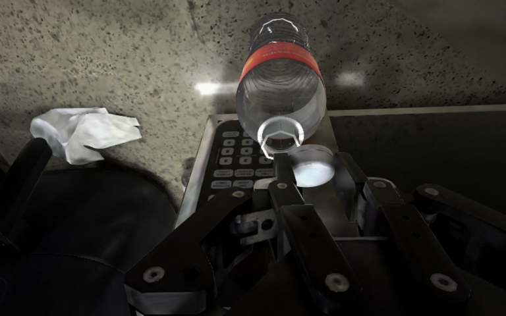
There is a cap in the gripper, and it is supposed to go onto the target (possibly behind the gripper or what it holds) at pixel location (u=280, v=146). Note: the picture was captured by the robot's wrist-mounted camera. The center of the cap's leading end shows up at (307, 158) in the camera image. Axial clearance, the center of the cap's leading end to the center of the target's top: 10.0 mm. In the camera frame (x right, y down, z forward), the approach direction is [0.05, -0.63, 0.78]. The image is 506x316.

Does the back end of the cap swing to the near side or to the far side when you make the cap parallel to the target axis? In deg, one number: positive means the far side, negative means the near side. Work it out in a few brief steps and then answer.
If it were straight, the cap would be seen about 39° from end-on
It's seen about 57° from end-on
Its back end leans 57 - 39 = 18° to the far side, so its leading end points to the near side
Answer: -18
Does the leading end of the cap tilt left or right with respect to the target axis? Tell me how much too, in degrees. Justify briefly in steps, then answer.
Leading end at (307, 158)
10 mm back along its center line: (309, 173)
If it were straight, that would be at (309, 170)
The difference has a component of 0.5 px right
At about 1.86 px/mm, that's 0.5 / 1.86 = 0.3 mm
Its back end leans asin(0.3 / 10) = 2° that way, so its leading end points left
Answer: Left, 2°
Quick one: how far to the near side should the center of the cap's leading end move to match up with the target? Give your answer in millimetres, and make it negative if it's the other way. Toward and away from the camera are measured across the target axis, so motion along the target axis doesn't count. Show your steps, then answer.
Leading end at (307, 158), target at (280, 146)
Gap along the axis ≈ 10.0 mm
Pushed straight on, it lands at (306, 147)
Its miss has a component of 3.4 px to the far side
Scale that way ≈ 1.35 px/mm
Offset = 3.4 / 1.35 = 2.5 mm
Answer: 2.5
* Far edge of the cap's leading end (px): (307, 171)
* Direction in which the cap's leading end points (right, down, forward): [-0.02, -0.83, 0.56]
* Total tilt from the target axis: 18°
